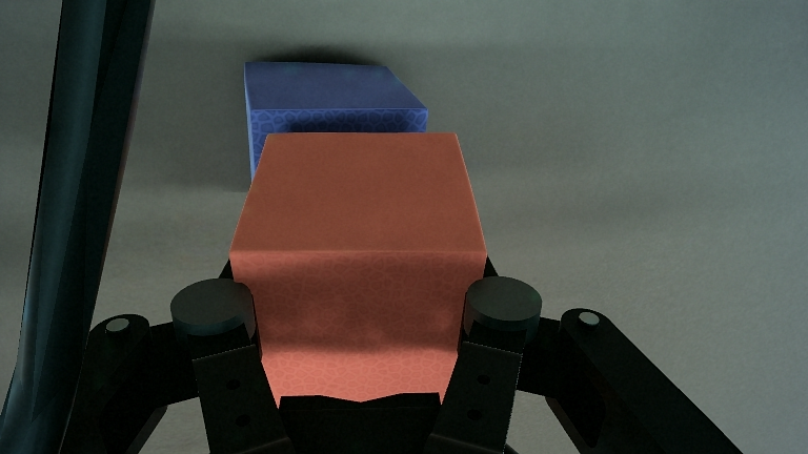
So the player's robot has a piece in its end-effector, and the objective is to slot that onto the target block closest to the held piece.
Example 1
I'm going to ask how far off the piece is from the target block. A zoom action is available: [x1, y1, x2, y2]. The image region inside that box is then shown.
[150, 20, 560, 430]
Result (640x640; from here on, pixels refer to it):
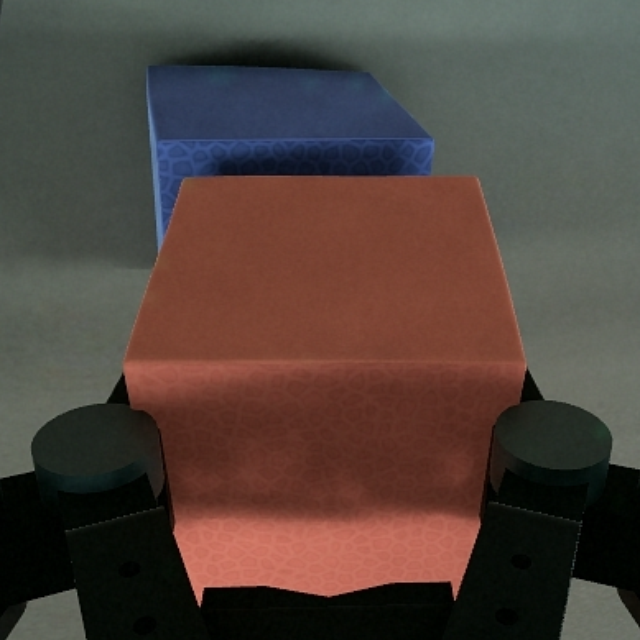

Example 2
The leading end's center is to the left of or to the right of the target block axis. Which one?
right

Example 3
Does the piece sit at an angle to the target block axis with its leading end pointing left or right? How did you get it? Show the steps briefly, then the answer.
Leading end at [329, 294]
50 mm back along its center line: [330, 456]
If it were straight, that would be at [385, 427]
The difference has a component of 62.2 px left
At about 5.66 px/mm, that's 62.2 / 5.66 = 11.0 mm
Its back end leans asin(11.0 / 50) = 13° that way, so its leading end points right
=> right

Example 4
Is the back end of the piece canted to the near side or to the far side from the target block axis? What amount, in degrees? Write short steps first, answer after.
If it were straight, the piece would be seen about 31° from end-on
It's seen about 35° from end-on
Its back end leans 35 - 31 = 4° to the far side, so its leading end points to the near side
=> far side, 4°

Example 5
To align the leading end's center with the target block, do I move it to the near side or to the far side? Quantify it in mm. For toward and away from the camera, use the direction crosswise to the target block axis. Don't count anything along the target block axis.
near side, 4.4 mm

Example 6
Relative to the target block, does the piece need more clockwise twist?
Yes.

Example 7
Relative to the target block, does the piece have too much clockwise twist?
No.
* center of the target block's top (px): [298, 265]
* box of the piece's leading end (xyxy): [178, 169, 478, 396]
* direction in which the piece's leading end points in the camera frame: [-0.06, -0.61, 0.79]
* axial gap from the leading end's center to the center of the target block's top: 9.7 mm
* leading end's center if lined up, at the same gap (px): [305, 285]
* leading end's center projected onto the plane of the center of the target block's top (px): [321, 274]
